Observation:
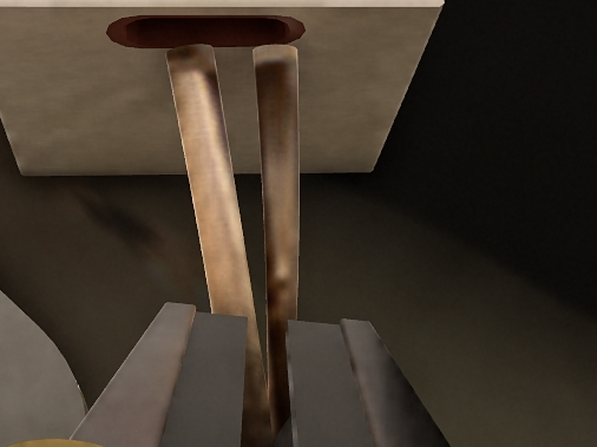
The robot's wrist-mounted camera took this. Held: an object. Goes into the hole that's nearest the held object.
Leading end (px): [231, 46]
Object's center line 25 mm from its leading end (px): [245, 184]
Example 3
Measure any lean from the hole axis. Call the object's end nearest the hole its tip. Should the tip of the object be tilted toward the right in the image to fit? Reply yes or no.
yes
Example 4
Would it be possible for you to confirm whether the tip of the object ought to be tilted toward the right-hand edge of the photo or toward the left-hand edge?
It ought to be tilted toward the right-hand edge.
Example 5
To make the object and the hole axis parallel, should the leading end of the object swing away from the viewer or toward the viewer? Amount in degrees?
2.0° toward
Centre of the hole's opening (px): [206, 32]
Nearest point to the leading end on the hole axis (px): [206, 40]
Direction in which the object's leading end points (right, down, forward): [-0.10, -0.91, 0.40]
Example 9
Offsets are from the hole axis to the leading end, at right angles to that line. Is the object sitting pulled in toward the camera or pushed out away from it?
Pushed out away from the camera, 2.3 mm.
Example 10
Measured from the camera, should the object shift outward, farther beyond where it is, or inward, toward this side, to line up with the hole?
Inward
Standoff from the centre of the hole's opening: 1.6 mm
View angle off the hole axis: 61.6°
